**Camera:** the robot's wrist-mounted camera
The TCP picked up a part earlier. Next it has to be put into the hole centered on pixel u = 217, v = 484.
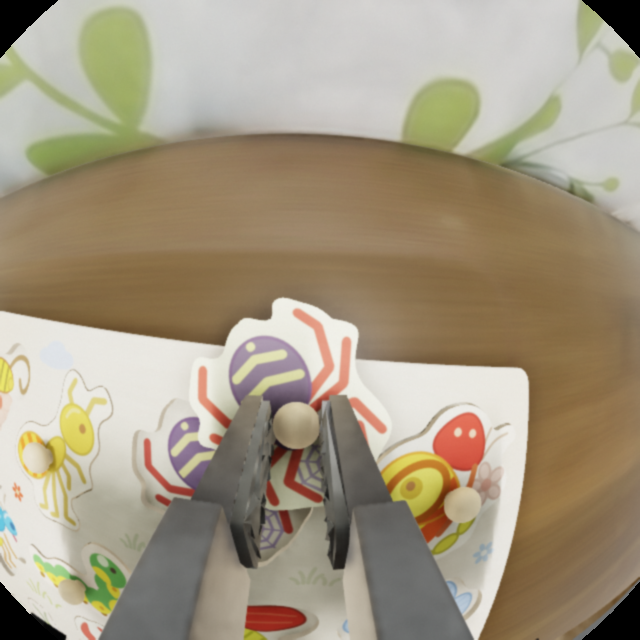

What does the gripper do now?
Tilt the part's rear end 3° toward the top of the picture, pivoting on its leading end. Shift the part 24 mm left and 26 mm toward the bottom of the picture. Then guide it straight in.
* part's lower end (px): (291, 407)
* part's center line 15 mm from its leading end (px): (288, 413)
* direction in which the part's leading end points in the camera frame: [-0.05, 0.21, 0.98]
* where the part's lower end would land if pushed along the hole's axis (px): (291, 407)
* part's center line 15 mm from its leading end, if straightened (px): (290, 409)
